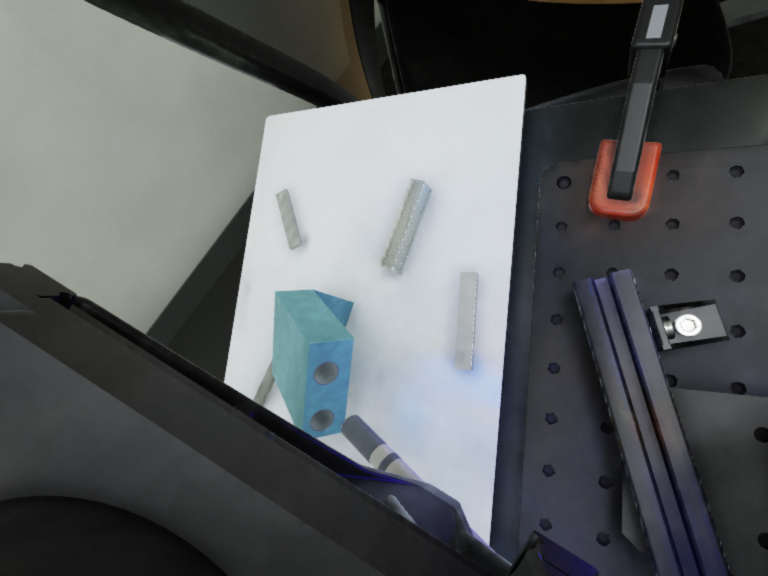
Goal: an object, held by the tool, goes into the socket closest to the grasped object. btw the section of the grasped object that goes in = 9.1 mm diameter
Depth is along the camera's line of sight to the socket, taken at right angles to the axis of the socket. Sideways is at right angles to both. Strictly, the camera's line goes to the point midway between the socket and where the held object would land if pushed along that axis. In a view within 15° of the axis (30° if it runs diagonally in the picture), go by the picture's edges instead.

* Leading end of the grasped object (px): [349, 423]
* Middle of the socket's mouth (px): [326, 373]
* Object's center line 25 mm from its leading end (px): [391, 466]
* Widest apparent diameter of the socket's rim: 25 px
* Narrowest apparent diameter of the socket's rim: 20 px
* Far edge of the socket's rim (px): [331, 381]
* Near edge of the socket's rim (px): [320, 364]
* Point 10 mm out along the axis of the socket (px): [333, 385]
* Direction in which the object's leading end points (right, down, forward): [-0.64, -0.41, 0.65]
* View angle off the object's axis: 57 degrees
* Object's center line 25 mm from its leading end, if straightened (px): [376, 468]
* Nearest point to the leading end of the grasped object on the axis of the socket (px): [353, 416]
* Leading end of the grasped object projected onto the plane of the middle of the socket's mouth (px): [322, 379]
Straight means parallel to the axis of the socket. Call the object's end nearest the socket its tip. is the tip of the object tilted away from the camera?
no
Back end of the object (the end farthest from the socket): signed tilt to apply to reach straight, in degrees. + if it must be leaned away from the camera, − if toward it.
-13°
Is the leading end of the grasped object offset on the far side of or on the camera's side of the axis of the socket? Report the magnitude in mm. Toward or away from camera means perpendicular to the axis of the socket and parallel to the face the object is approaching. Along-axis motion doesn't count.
Far side, 2.0 mm
